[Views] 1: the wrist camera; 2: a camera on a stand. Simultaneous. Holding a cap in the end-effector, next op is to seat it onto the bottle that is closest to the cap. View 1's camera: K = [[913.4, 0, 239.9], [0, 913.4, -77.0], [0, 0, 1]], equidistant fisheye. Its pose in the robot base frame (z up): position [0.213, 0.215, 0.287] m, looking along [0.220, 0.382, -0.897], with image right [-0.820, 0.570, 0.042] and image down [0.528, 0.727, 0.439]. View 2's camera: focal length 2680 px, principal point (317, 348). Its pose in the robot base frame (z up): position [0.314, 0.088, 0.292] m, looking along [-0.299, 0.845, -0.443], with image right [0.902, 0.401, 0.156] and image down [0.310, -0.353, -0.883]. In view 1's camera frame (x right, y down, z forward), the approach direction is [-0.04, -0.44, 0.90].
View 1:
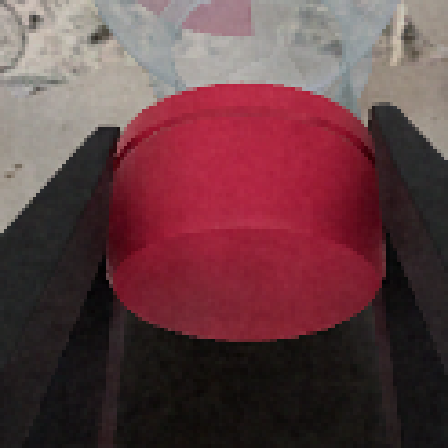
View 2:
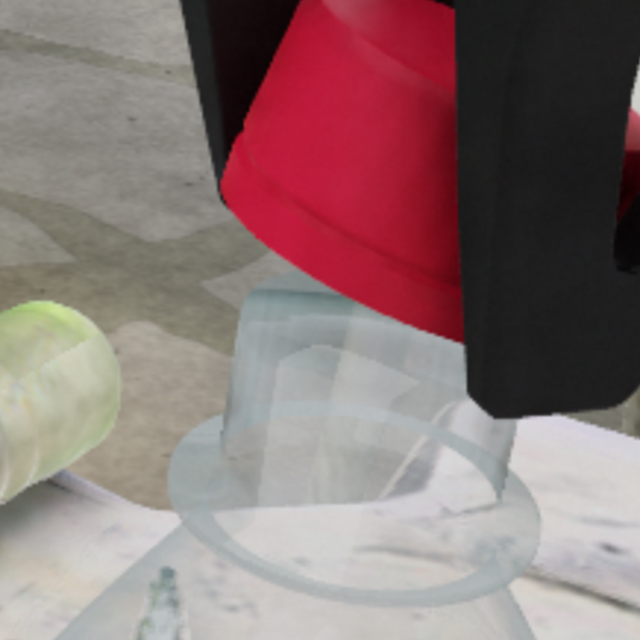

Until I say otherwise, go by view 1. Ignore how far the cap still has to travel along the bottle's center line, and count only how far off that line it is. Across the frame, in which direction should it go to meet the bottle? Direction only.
right
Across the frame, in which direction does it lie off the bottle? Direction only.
left
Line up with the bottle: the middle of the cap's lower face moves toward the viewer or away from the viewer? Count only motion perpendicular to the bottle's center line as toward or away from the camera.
Away
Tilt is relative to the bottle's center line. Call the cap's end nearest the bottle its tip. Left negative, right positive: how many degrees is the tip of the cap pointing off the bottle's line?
4°
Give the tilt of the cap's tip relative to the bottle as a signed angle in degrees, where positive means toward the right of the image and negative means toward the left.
+4°
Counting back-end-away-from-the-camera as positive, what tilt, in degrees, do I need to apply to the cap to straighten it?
-15 degrees
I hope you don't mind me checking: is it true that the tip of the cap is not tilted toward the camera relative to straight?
No
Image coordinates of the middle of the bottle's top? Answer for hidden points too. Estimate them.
(267, 132)
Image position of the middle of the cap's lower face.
(245, 162)
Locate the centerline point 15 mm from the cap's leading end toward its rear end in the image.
(245, 270)
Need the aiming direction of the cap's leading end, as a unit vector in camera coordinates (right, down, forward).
[0.01, -0.66, 0.75]
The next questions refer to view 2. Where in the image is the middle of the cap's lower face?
(398, 257)
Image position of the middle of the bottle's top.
(386, 332)
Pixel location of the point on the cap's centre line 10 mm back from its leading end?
(449, 148)
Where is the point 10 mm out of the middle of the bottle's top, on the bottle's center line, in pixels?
(406, 225)
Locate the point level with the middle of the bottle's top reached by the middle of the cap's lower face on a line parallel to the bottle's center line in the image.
(380, 353)
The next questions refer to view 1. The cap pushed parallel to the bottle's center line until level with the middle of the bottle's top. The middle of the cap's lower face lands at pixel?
(242, 117)
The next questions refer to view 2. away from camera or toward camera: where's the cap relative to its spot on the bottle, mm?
toward camera, 4.2 mm
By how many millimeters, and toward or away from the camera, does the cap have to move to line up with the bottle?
4.2 mm away from the camera.
